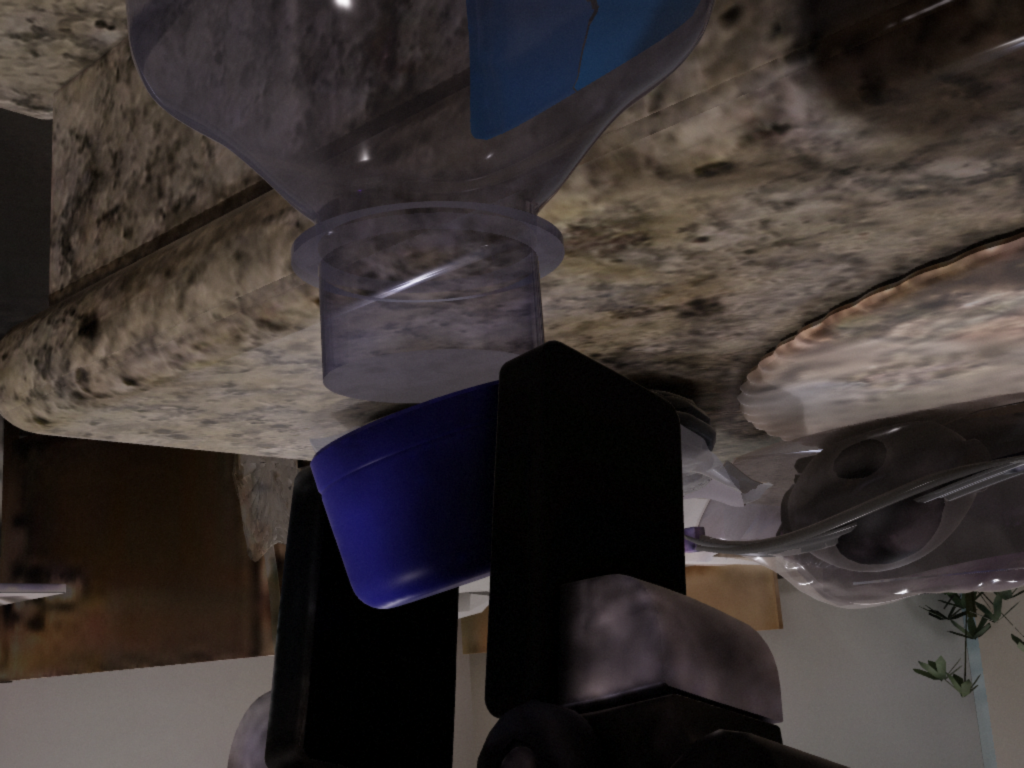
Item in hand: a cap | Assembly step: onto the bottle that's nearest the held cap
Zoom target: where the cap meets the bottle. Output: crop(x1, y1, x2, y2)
crop(160, 210, 590, 640)
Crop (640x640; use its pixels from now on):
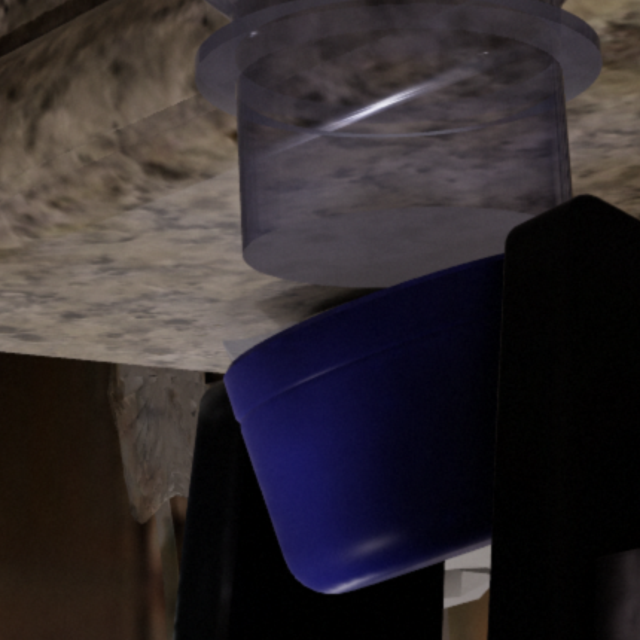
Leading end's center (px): (416, 311)
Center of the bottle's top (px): (410, 251)
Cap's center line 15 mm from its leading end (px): (478, 497)
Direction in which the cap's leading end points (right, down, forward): [-0.33, -0.93, 0.16]
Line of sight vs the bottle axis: 76°
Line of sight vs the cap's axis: 81°
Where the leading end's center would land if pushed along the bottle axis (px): (412, 249)

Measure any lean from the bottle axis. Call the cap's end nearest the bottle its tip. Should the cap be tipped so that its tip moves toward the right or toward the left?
Its tip should move toward the right.

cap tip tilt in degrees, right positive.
-15

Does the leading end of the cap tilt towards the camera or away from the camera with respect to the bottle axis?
Towards
